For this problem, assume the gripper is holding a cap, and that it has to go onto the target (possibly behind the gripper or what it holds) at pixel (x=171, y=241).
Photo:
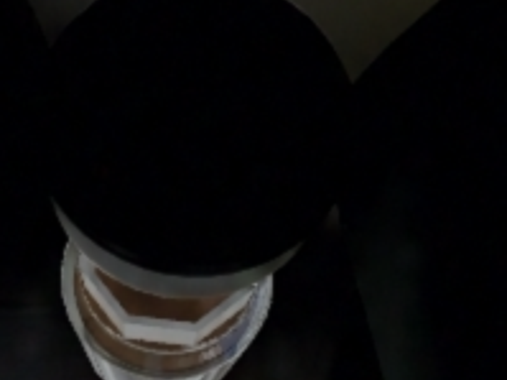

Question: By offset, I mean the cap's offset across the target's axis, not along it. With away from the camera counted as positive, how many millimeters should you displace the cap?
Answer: -2 mm

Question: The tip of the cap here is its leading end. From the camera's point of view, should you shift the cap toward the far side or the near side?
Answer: The near side

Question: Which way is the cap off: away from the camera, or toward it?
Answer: away

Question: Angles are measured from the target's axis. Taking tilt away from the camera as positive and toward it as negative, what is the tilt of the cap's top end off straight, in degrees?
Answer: -5°

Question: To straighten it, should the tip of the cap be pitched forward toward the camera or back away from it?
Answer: The tip should be pitched forward toward the camera.
